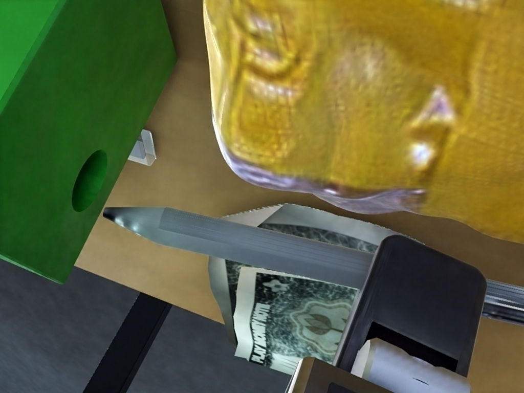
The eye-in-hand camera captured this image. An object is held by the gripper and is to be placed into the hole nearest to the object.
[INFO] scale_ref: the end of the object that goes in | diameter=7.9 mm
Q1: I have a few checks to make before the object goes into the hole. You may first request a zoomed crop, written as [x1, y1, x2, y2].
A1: [0, 60, 240, 300]
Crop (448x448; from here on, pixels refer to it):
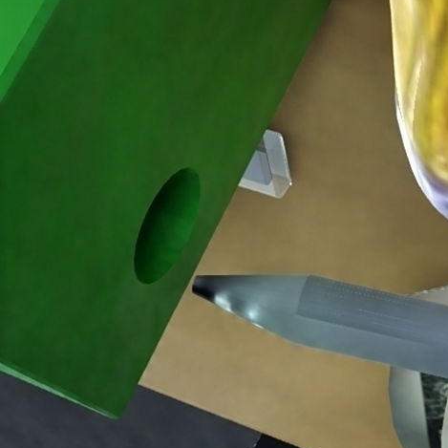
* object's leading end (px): (194,284)
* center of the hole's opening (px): (168,226)
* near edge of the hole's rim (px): (145,215)
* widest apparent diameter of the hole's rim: 126 px
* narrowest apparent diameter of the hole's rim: 48 px
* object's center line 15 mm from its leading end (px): (330,314)
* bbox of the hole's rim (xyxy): [133, 167, 200, 284]
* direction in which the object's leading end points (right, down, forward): [-0.98, -0.21, 0.00]
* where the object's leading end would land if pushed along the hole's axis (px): (150,266)
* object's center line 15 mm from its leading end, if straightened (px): (320,335)
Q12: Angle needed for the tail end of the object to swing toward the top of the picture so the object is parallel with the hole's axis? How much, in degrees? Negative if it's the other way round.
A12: -10
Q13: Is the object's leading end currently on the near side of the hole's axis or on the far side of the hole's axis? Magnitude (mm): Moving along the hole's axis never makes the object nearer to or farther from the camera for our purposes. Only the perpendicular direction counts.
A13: 0 mm
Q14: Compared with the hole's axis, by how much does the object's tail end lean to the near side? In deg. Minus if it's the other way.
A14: -6
